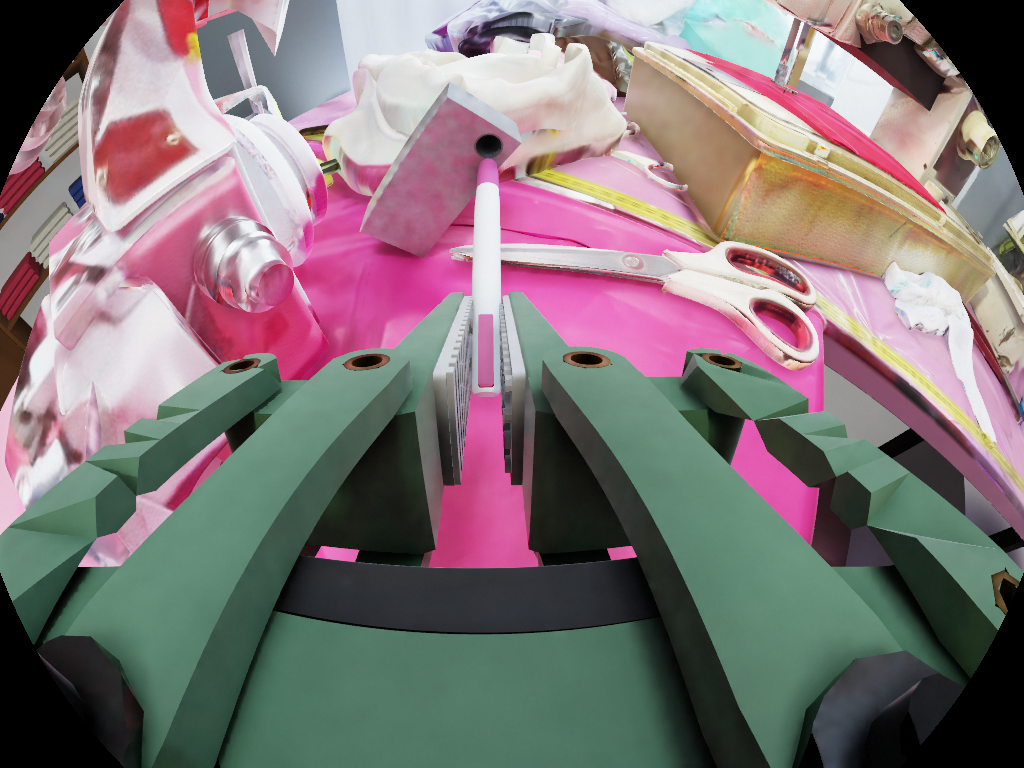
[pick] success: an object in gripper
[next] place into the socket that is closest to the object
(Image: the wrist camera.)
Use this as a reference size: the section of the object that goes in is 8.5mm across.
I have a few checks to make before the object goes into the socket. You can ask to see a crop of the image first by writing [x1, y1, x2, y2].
[420, 110, 540, 230]
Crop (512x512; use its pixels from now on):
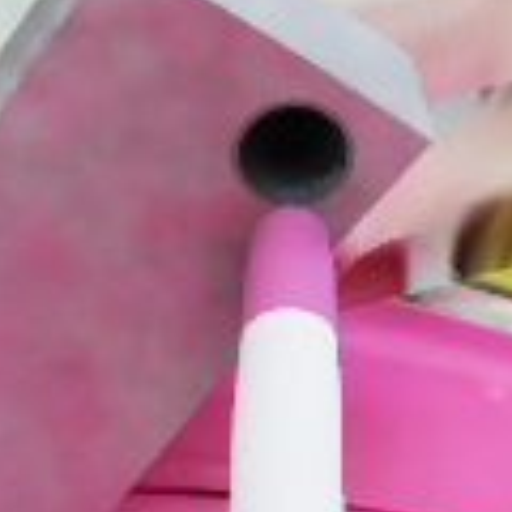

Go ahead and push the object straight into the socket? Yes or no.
No. Tilt the object's back end 5° right and 14° towards the camera, pivoting on its leading end. Move the object 0.9 mm right and 7.1 mm towards the camera. Then slide it straight in.
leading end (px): [290, 221]
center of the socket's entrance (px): [293, 153]
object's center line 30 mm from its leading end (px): [286, 448]
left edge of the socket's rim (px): [238, 160]
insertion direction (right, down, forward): [-0.09, -0.87, 0.48]
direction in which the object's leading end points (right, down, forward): [-0.02, -0.96, 0.26]
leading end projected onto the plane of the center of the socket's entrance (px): [290, 218]
